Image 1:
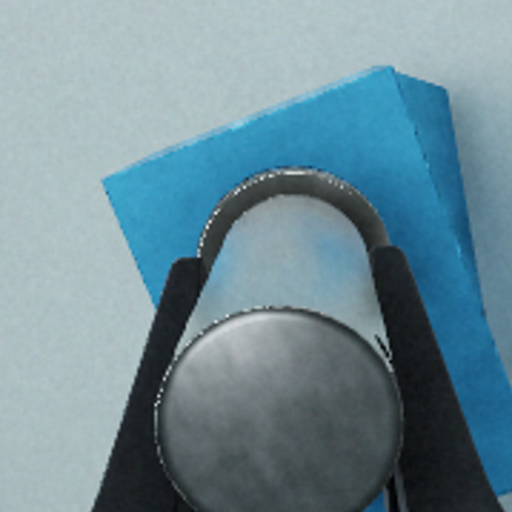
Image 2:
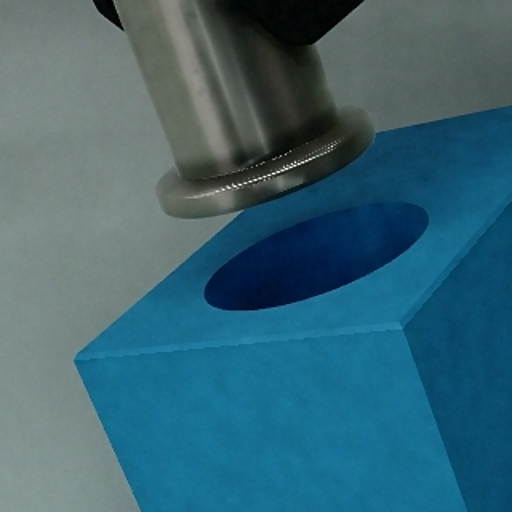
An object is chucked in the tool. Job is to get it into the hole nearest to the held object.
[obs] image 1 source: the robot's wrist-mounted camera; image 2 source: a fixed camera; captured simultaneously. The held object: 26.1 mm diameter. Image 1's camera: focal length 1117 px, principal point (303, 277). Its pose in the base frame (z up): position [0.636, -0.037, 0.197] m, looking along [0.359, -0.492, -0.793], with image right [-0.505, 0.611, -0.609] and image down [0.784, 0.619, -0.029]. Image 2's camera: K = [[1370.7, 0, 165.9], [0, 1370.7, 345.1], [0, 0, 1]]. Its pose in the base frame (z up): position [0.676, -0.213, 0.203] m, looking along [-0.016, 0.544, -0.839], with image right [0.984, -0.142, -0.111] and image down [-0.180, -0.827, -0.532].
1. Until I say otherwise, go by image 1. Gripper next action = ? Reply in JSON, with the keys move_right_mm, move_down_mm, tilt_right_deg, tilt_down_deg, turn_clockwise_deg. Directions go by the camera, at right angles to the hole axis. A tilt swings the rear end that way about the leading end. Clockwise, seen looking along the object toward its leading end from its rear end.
{"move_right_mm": -0.3, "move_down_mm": 1.9, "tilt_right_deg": 0, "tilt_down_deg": -1, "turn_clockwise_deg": 0}
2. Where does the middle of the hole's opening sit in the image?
(294, 262)
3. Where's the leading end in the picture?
(294, 263)
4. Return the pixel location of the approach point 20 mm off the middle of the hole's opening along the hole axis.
(290, 289)
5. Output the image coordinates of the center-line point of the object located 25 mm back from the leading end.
(290, 307)
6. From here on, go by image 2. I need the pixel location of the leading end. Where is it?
(268, 173)
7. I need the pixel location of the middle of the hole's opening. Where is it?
(314, 254)
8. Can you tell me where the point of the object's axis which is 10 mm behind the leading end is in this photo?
(239, 92)
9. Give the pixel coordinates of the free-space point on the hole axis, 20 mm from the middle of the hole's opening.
(256, 97)
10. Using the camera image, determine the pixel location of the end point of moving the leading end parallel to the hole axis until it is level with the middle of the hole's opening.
(301, 261)
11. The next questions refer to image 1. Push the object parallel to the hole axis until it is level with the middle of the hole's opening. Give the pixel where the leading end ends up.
(296, 249)
